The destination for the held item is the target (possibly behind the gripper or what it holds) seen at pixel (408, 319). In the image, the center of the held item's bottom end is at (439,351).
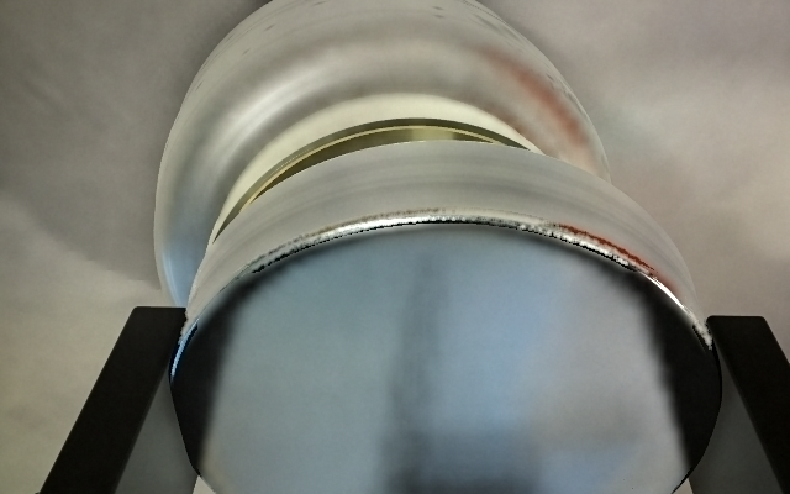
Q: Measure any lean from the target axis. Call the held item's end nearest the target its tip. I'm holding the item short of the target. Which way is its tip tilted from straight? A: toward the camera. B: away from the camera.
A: A

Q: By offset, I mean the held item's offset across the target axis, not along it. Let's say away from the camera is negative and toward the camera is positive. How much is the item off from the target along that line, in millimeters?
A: +1.9 mm

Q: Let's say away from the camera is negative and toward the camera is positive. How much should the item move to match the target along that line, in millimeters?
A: -1.9 mm

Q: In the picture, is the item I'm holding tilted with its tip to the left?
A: No

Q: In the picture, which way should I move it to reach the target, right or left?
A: left
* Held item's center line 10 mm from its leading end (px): (440,413)
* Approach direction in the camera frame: [-0.11, -0.42, 0.90]
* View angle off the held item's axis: 46°
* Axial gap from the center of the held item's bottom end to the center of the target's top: 12.7 mm
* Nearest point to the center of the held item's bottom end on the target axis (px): (420,369)
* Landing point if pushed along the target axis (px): (425,303)
